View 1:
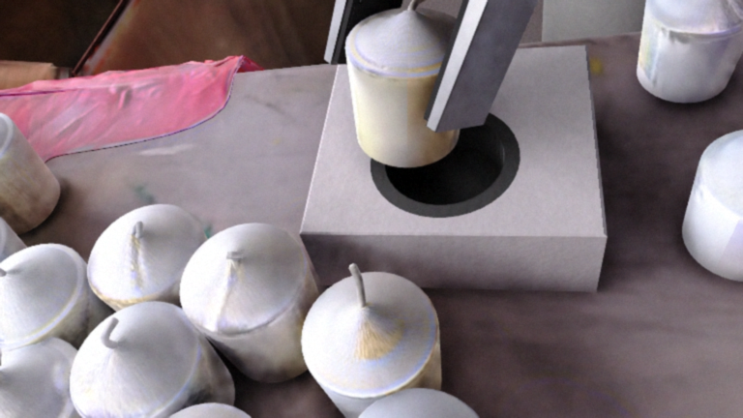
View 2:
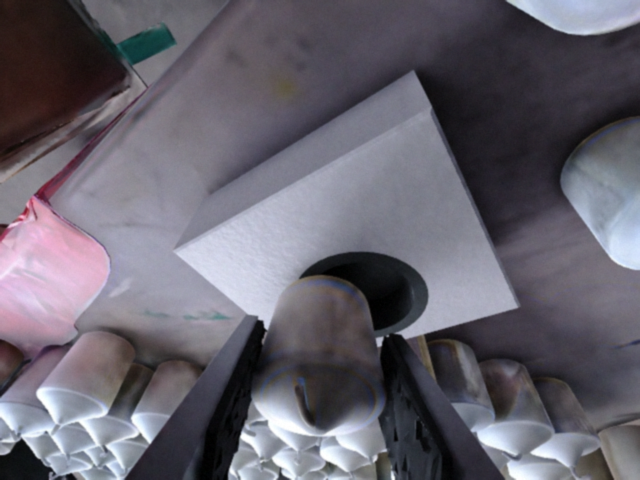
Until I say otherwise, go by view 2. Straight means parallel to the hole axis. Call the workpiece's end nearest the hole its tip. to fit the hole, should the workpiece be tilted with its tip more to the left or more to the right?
right
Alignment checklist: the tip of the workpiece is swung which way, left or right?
left
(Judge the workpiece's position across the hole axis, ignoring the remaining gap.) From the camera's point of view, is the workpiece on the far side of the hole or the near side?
The far side
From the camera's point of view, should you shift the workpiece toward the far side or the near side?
The near side
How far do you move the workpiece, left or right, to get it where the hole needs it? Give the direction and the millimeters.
14 mm right
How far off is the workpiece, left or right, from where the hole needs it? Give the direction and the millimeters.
14 mm left
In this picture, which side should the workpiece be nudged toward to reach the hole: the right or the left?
It should be nudged toward the right.
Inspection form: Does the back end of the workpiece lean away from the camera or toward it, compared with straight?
The back end leans 8.6° toward the camera.
